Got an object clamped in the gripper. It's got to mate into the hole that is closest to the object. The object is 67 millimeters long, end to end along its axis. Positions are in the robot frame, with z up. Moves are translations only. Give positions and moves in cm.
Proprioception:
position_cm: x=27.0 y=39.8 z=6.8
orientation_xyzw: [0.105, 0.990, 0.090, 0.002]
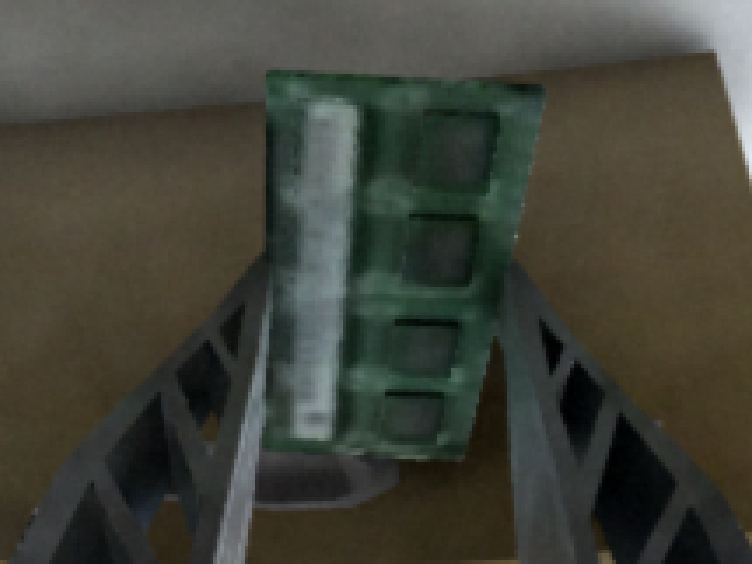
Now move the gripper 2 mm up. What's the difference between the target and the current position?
x=0.0 y=0.0 z=0.2
